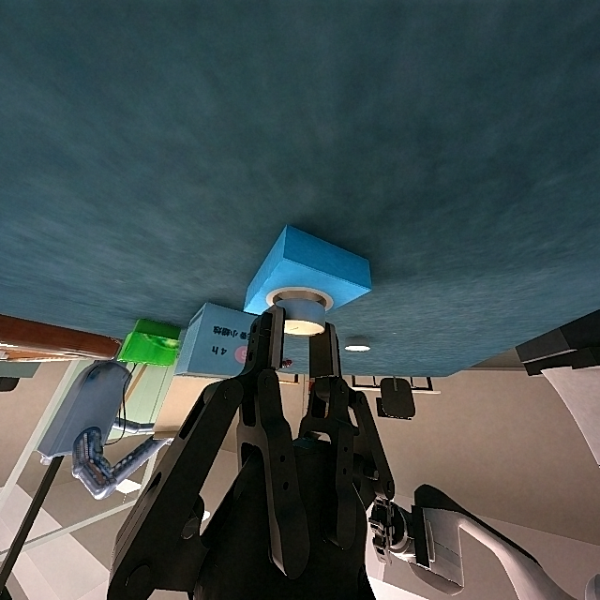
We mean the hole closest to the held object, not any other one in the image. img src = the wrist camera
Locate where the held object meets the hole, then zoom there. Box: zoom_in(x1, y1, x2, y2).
zoom_in(230, 240, 330, 340)
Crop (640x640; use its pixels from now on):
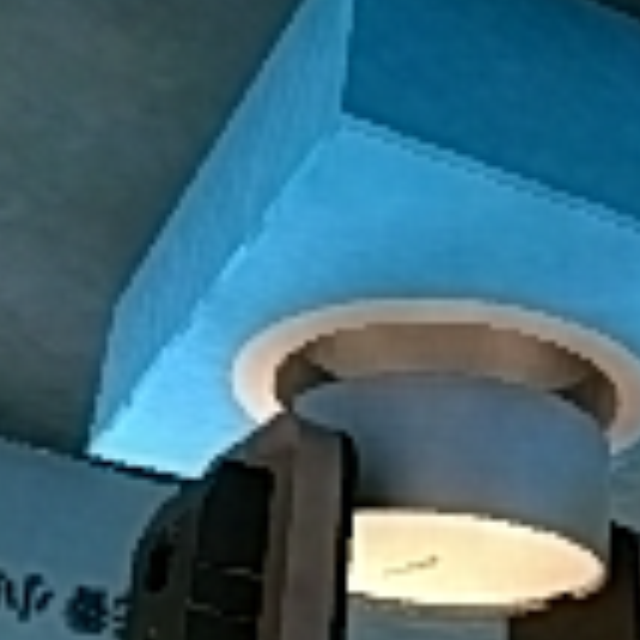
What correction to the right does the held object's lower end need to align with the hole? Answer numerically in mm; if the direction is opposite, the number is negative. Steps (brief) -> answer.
Leading end at [442, 442], hole at [445, 402]
Gap along the axis ≈ 4.1 mm
Pushed straight in, it lands at [444, 409]
Its miss has a component of 0.1 px to the left
Scale that way ≈ 8.67 px/mm
Offset = 0.1 / 8.67 = 0.0 mm
=> 0.0
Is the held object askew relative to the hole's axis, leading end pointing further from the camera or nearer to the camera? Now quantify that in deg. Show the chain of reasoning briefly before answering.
If it were straight, the held object would be seen about 68° from end-on
It's seen about 68° from end-on
Its rear end leans 68 - 68 = 0°
=> 0 degrees
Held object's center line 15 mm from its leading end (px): [434, 568]
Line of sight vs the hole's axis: 66 degrees
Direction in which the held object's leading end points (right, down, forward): [0.06, -0.90, 0.42]
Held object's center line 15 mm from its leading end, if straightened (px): [434, 568]
